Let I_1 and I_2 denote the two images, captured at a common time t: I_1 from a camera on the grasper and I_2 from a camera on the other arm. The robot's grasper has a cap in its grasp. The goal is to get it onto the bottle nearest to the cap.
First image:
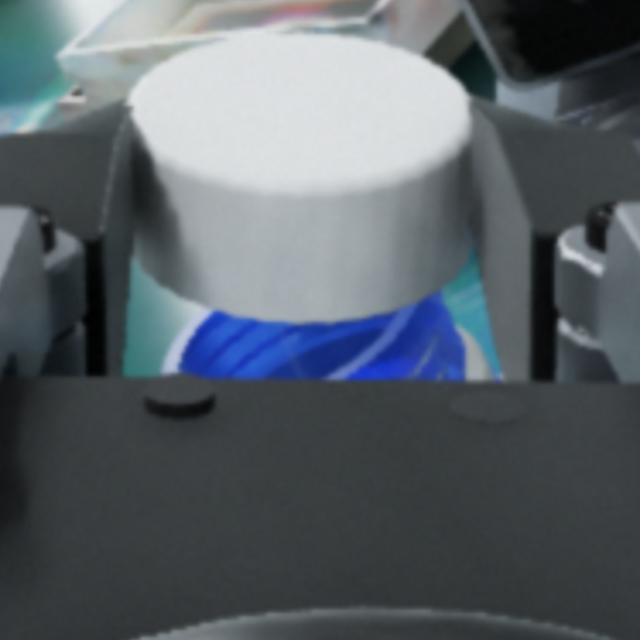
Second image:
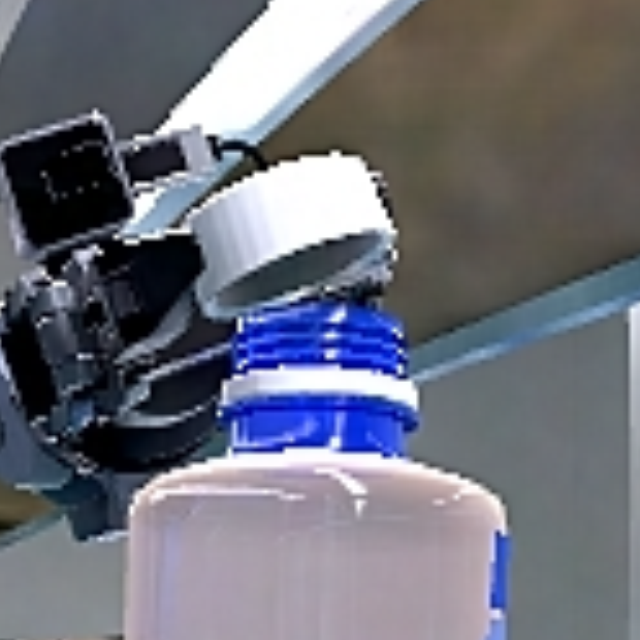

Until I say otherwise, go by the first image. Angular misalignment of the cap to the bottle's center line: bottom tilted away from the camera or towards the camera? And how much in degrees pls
away, 7°

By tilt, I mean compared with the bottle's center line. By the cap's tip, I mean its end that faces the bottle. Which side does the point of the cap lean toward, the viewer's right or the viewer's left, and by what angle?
The viewer's left, 23°

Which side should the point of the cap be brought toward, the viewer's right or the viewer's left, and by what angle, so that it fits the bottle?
The viewer's right, 23°

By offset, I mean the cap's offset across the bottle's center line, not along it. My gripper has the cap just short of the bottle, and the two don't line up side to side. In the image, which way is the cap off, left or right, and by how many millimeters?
Right, 5.3 mm

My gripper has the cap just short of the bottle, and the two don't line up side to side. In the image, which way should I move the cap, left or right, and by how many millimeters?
Left, 5.3 mm

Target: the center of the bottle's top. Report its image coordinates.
(290, 325)

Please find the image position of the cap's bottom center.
(299, 231)

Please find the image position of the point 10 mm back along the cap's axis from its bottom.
(299, 146)

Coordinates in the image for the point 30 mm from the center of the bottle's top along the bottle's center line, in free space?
(171, 87)

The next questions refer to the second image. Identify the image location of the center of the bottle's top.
(320, 326)

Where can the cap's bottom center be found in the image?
(300, 275)

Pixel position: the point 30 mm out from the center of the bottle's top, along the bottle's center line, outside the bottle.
(324, 172)

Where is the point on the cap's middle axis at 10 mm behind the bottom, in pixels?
(279, 226)

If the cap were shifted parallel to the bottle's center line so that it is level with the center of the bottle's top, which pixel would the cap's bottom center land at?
(298, 319)

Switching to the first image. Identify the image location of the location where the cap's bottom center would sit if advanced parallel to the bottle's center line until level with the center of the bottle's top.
(330, 293)
